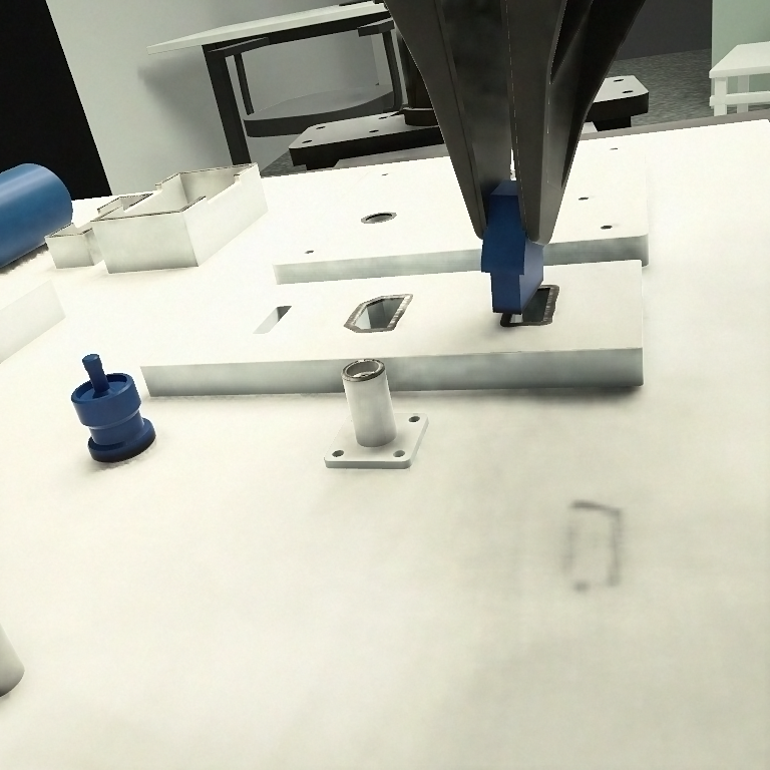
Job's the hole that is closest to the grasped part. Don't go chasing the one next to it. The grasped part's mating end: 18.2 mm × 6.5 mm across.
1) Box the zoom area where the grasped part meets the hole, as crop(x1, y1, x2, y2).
crop(460, 130, 690, 360)
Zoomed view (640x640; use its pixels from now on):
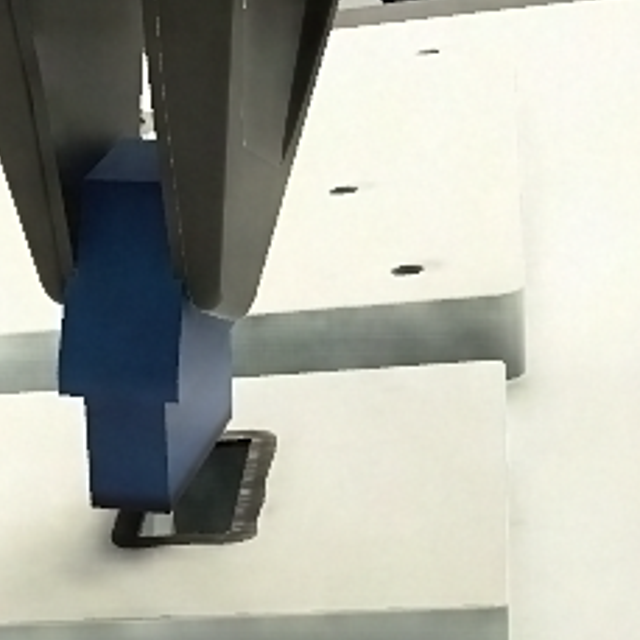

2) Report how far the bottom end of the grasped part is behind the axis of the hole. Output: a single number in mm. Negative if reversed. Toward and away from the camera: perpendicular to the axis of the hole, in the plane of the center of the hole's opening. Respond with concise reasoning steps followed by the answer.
Leading end at (163, 460), hole at (196, 485)
Gap along the axis ≈ 3.0 mm
Pushed straight in, it lands at (167, 493)
Its miss has a component of 4.8 px toward the viewer
Scale that way ≈ 4.78 px/mm
Offset = 4.8 / 4.78 = 1.0 mm
So: -1.0

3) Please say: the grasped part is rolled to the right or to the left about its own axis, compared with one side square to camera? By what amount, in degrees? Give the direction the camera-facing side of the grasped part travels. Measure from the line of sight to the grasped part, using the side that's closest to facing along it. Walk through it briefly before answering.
Across its leading end, its midline runs from (125, 457) to (202, 463)
Square to the camera, that would run from (123, 463) to (204, 458)
So it's rolled about 18° to the left
So: left, 18°

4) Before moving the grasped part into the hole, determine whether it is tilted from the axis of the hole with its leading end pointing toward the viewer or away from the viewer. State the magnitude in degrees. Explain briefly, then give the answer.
If it were straight, the grasped part would be seen about 68° from end-on
It's seen about 64° from end-on
Its tail end leans 68 - 64 = 4° toward the viewer, so its leading end points away from the viewer
So: away, 4°

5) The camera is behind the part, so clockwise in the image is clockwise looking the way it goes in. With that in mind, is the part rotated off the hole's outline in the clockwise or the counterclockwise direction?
It's rotated off in the clockwise direction.

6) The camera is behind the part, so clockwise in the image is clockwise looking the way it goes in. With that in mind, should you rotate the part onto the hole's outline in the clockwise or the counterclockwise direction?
Rotate it in the counterclockwise direction.

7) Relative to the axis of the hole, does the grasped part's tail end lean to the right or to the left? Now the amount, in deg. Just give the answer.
right, 3°

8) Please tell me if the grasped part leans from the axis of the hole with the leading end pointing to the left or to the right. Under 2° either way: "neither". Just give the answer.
left

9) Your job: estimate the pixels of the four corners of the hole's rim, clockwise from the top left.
(164, 443), (252, 438), (231, 532), (135, 537)

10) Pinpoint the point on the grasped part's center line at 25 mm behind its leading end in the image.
(150, 164)

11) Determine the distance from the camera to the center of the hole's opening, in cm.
18.7 cm

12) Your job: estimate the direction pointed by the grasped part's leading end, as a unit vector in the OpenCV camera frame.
[0.13, 0.85, 0.52]

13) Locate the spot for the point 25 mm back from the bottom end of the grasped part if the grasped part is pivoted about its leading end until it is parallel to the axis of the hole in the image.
(132, 160)
